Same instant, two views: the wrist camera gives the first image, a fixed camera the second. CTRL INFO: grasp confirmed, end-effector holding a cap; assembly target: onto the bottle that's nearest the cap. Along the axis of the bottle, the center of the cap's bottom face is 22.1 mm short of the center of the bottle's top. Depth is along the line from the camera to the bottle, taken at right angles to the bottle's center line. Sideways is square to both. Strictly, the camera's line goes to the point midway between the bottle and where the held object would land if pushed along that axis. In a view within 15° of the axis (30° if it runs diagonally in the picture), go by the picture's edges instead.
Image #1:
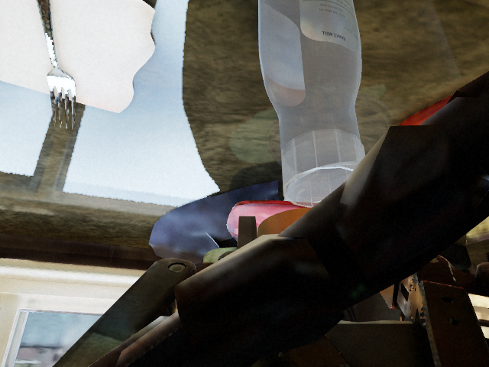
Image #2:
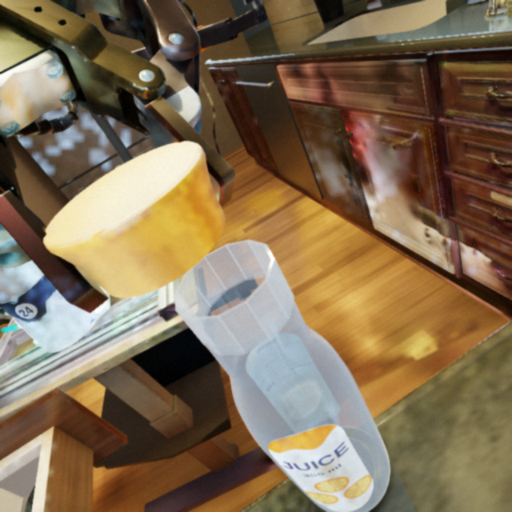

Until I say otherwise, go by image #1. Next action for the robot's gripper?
Shift the cap 9.5 mm to the right and 4.9 mm further from the camera. Then push it straight on.
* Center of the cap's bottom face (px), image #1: [308, 229]
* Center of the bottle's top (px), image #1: [325, 189]
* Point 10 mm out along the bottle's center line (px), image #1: [327, 207]
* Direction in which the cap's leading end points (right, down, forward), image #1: [0.01, -0.87, 0.50]
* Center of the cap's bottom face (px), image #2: [164, 246]
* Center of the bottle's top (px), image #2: [222, 276]
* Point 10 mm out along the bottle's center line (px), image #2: [209, 256]
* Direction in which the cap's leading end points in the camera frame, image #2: [0.41, 0.73, 0.55]
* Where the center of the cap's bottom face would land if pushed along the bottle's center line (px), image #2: [197, 291]
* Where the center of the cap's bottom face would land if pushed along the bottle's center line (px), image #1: [304, 186]
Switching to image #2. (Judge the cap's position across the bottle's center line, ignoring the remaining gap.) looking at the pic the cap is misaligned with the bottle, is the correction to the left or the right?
to the right
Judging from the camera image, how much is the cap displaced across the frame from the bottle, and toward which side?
10.6 mm toward the left
